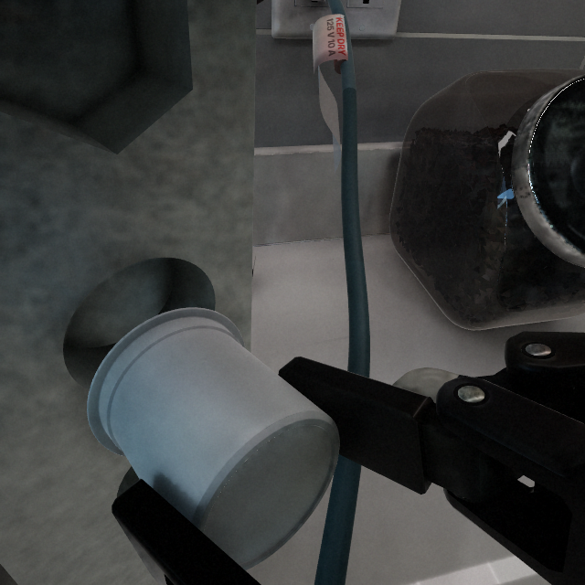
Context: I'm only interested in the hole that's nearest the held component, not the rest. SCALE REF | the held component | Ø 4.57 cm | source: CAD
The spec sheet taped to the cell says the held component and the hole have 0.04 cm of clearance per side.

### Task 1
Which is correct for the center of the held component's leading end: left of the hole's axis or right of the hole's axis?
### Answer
Left
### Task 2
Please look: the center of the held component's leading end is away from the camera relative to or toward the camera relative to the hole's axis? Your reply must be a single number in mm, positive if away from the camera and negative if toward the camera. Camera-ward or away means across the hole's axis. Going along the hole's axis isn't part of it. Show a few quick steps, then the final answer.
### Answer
Leading end at (174, 382), hole at (148, 329)
Gap along the axis ≈ 17.2 mm
Pushed straight in, it lands at (144, 347)
Its miss has a component of 11.9 px away from the camera
Scale that way ≈ 2.38 px/mm
Offset = 11.9 / 2.38 = 5.0 mm
Answer: +5.0
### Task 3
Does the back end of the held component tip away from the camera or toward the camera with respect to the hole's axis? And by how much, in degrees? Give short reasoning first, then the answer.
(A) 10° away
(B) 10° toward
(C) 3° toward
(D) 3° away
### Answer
If it were straight, the held component would be seen about 52° from end-on
It's seen about 42° from end-on
Its back end leans 52 - 42 = 10° toward the camera, so its leading end points away from the camera
Answer: B
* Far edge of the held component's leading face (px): (210, 422)
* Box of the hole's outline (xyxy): [63, 257, 215, 394]
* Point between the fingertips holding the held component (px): (224, 446)
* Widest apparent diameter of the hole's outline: 168 px
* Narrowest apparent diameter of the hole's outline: 115 px
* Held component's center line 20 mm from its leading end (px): (210, 423)
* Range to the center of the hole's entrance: 13.0 cm
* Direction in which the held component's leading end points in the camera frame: [-0.64, -0.36, 0.68]
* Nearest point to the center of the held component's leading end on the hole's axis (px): (179, 362)
